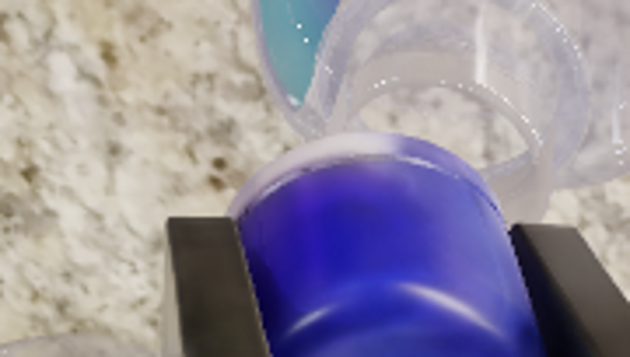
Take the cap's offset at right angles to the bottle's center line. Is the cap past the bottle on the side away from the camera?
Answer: Yes
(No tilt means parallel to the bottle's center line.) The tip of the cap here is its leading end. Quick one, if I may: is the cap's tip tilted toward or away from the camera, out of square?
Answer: Toward
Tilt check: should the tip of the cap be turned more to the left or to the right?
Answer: right
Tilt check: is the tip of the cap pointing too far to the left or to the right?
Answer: left
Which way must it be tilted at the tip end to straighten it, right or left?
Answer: right
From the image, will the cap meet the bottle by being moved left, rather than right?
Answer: No
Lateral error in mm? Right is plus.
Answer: -6.1 mm
